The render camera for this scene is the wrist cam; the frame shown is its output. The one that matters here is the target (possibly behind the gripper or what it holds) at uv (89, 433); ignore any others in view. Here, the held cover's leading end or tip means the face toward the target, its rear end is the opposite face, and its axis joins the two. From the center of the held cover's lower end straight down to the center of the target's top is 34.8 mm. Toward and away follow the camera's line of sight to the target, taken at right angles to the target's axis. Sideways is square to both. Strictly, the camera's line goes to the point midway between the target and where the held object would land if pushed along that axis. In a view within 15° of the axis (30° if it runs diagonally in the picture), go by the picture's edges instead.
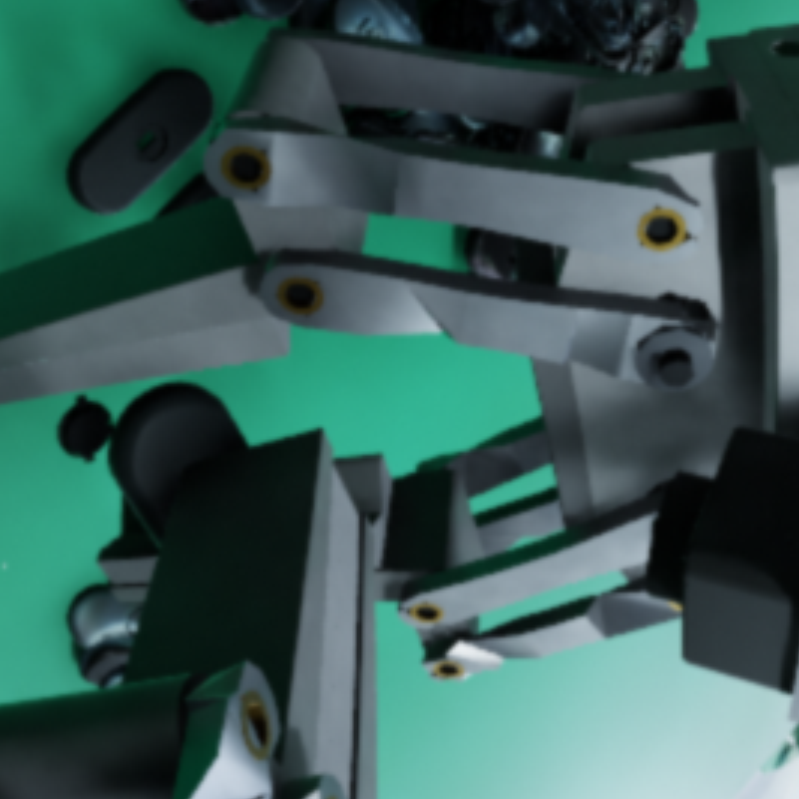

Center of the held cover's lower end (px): [203, 499]
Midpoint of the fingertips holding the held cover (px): [279, 512]
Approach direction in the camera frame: [-0.54, -0.42, 0.73]
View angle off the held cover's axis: 37°
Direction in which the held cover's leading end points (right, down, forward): [-0.49, -0.38, 0.78]
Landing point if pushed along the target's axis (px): [109, 420]

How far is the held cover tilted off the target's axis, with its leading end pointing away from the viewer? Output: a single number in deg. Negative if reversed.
5

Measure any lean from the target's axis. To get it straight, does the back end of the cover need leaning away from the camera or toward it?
Away from the camera
